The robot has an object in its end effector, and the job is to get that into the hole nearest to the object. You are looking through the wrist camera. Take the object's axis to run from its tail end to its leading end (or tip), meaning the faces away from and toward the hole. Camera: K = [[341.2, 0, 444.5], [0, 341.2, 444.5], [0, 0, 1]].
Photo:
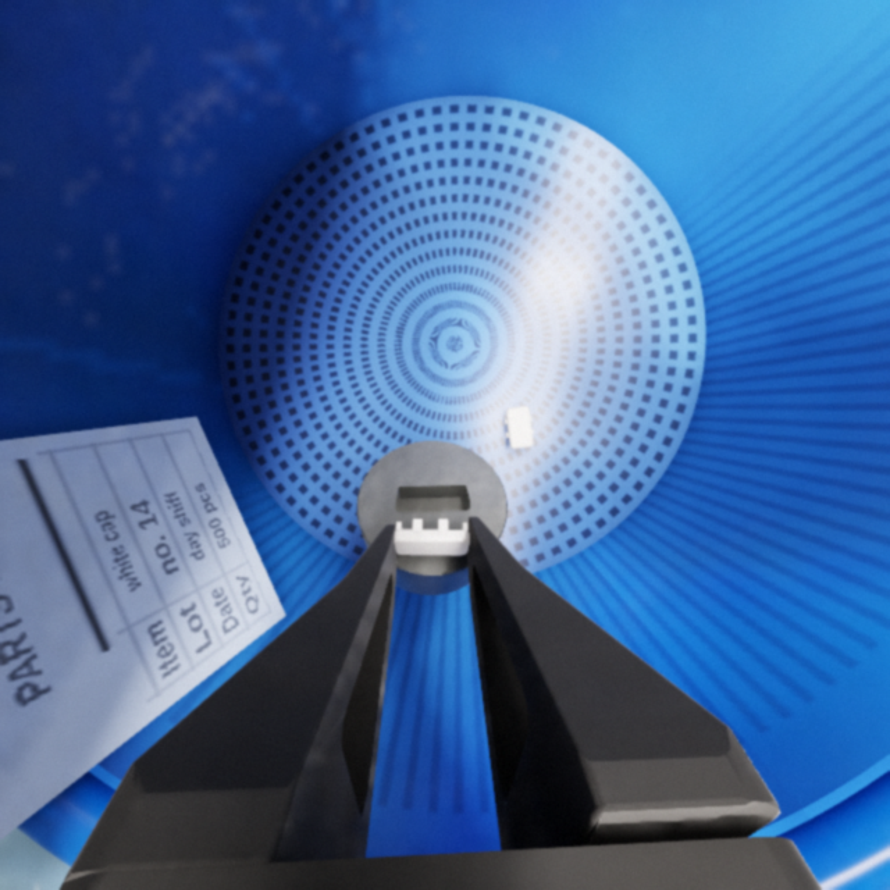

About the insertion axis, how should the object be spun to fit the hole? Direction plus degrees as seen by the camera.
CCW 3°
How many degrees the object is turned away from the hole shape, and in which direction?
3° clockwise
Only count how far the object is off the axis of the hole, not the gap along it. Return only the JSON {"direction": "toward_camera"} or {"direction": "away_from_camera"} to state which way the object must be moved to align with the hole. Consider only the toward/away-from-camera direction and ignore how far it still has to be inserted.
{"direction": "away_from_camera"}
